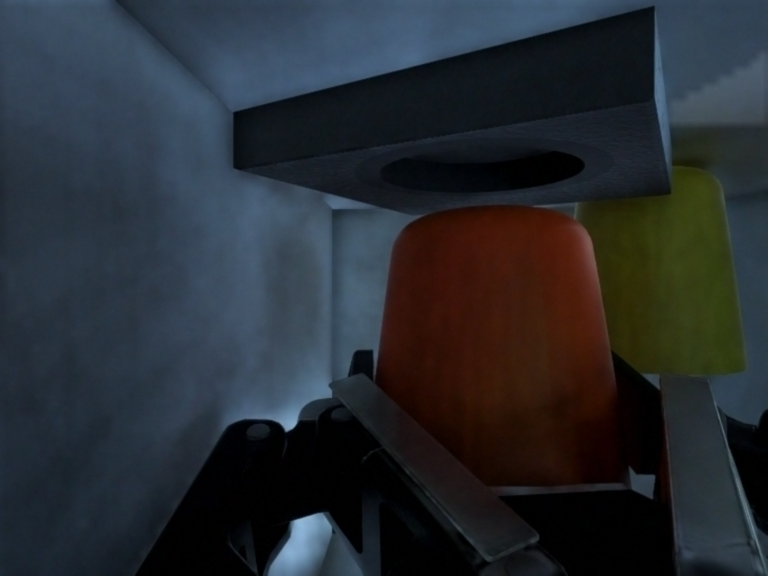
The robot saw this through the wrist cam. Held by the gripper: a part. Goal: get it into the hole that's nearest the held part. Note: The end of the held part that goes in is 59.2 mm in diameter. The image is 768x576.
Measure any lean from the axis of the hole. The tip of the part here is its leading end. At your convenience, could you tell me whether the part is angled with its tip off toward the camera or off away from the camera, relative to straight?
Away
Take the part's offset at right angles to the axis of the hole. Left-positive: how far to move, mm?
2.9 mm
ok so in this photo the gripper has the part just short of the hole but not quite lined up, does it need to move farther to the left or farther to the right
farther to the left
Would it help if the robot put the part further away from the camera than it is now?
No
